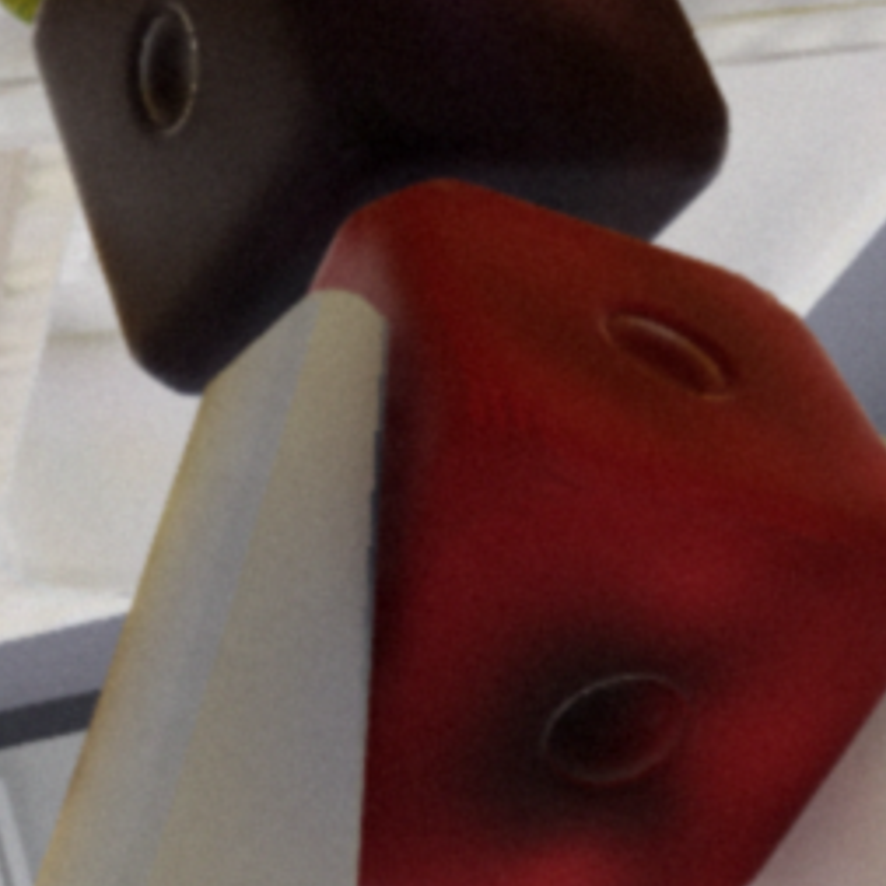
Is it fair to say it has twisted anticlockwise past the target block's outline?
No
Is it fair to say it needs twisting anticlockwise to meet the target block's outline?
Yes
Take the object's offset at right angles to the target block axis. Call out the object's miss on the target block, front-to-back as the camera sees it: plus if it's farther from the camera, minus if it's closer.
-4.0 mm
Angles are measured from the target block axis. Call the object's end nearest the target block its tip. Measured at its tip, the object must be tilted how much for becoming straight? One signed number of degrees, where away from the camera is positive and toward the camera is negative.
-28.5°
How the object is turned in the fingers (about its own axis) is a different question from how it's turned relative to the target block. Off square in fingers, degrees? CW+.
+1.6°
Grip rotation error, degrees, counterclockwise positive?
-1.6°
